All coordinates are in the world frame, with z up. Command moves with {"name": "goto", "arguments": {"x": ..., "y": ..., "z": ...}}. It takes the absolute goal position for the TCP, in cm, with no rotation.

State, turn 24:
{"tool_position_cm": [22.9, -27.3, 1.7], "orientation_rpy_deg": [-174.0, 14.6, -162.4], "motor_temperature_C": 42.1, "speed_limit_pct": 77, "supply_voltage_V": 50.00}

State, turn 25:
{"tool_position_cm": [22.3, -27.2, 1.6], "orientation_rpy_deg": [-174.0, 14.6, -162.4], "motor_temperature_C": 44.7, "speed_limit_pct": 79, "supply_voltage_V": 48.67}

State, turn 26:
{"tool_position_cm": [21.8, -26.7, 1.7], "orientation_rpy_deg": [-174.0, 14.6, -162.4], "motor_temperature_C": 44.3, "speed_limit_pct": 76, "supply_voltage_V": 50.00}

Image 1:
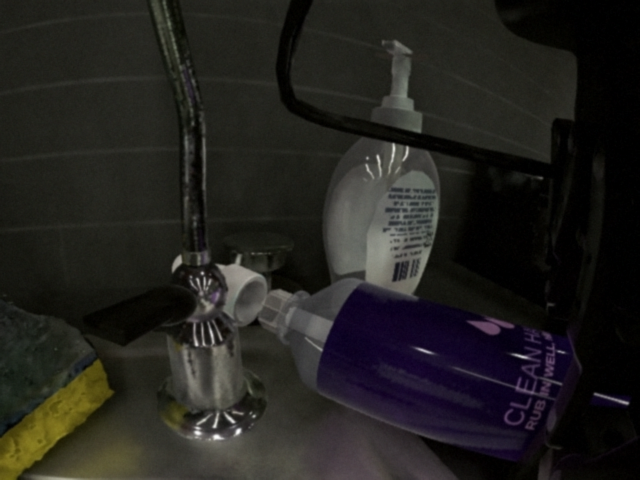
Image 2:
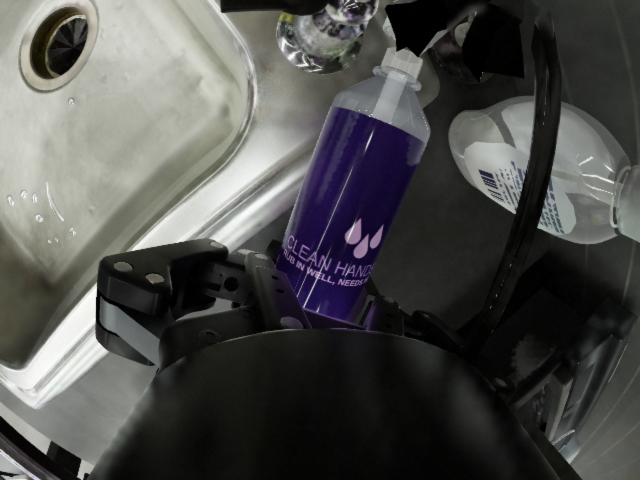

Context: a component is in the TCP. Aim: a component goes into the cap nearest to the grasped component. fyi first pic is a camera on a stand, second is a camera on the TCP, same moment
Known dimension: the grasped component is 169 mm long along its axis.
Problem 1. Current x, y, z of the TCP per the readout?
[21.8, -26.7, 1.7]
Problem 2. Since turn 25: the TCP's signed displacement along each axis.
[-0.5, 0.5, 0.1]
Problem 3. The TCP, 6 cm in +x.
{"name": "goto", "arguments": {"x": 27.8, "y": -26.7, "z": 1.7}}
